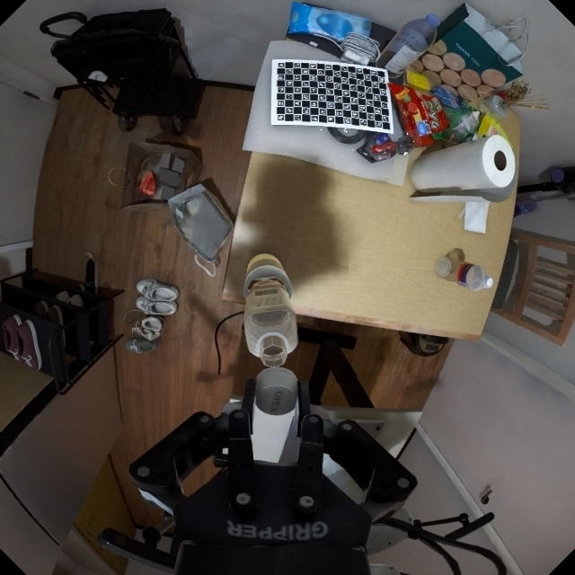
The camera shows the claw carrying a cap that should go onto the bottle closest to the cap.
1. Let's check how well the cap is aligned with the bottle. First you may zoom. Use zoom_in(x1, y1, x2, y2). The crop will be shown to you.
zoom_in(230, 310, 350, 430)
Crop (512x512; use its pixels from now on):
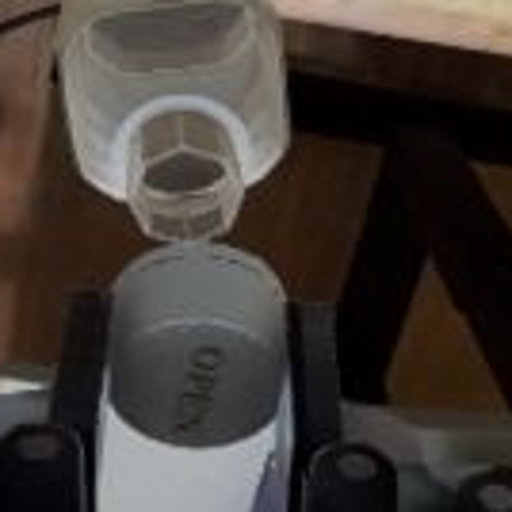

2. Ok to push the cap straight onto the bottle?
Not yet. Swing the cap's back end 5° to the right and 4° toward the viewer, pivoting on its leading end. Move the cap 6.7 mm away from the viewer. Then guide it straight on.
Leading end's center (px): [197, 311]
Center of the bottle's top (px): [185, 197]
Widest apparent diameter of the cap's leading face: 178 px
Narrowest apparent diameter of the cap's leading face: 134 px
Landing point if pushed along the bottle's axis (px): [183, 170]
